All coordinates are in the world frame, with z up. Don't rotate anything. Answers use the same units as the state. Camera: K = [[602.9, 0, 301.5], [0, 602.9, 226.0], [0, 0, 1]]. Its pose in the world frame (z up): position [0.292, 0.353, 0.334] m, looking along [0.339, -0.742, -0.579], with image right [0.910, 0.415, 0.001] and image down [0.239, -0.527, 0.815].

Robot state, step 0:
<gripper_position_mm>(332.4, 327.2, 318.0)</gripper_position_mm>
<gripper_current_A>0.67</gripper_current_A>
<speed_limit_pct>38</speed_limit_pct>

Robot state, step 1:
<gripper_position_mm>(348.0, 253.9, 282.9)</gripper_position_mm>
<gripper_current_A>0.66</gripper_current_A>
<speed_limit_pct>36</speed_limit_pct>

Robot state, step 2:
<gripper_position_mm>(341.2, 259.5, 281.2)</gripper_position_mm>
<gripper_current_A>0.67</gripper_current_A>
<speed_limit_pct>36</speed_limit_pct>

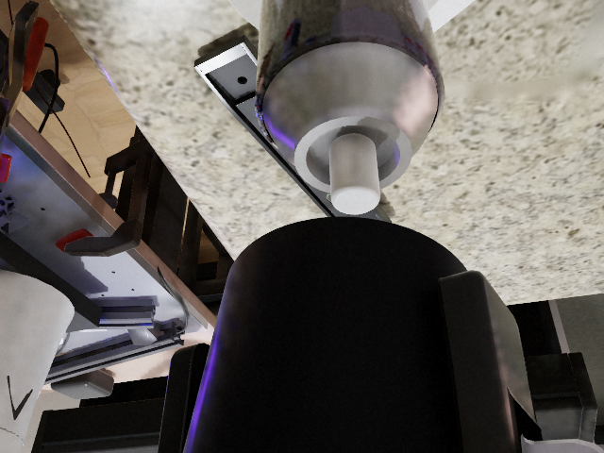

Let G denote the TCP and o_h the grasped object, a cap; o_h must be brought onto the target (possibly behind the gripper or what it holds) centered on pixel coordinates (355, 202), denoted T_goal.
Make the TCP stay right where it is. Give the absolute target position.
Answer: (341.2, 259.5, 281.2)
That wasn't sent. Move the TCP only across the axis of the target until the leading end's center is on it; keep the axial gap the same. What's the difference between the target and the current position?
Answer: (4.8, -2.6, 0.0)
